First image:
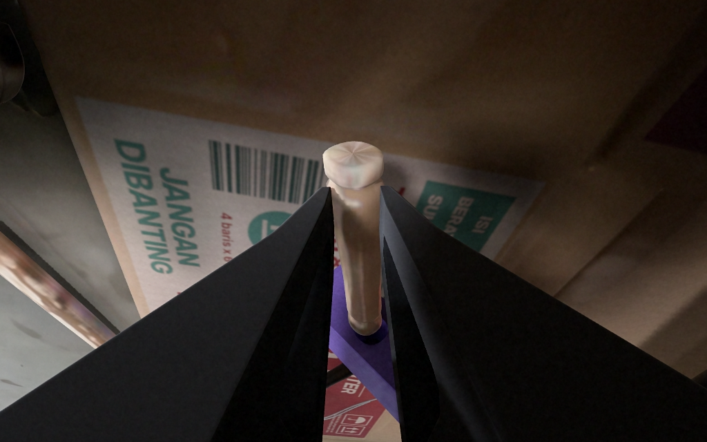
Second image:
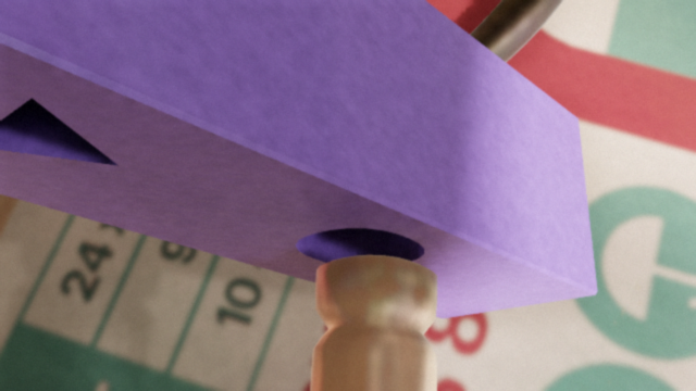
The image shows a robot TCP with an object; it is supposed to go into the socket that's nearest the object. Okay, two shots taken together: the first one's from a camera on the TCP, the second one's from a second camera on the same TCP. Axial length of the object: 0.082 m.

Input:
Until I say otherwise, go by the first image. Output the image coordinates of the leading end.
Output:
(365, 320)
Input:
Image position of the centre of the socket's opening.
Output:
(370, 327)
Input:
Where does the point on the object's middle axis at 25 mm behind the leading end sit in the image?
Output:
(362, 285)
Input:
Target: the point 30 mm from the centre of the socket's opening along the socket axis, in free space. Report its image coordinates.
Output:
(366, 284)
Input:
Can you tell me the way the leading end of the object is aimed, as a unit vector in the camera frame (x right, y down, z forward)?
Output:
[0.07, 0.76, 0.64]
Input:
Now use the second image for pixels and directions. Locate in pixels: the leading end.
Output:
(377, 271)
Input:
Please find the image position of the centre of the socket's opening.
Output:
(360, 249)
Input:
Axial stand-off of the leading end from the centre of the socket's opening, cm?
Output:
0.19 cm
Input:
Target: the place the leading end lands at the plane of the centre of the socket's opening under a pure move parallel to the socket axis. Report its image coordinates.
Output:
(377, 256)
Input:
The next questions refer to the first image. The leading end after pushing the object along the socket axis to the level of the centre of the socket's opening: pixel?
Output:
(365, 323)
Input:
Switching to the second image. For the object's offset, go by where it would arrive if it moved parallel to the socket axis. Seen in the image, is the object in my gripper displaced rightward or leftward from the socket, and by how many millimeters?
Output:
Rightward, 2.1 mm
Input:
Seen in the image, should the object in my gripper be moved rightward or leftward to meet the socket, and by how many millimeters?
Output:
Leftward, 2.1 mm
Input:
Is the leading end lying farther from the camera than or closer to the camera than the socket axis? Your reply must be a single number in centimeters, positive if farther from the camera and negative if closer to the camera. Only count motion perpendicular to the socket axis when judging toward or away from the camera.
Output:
0.26
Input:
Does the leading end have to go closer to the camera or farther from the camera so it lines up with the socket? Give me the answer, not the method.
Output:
closer
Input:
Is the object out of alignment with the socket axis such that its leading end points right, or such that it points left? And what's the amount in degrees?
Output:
1 deg right
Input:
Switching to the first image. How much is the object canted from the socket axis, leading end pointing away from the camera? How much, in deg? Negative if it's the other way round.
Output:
0
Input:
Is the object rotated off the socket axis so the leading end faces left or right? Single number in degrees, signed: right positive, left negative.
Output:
-1
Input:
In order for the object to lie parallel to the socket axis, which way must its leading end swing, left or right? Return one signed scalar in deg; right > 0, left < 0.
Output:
1
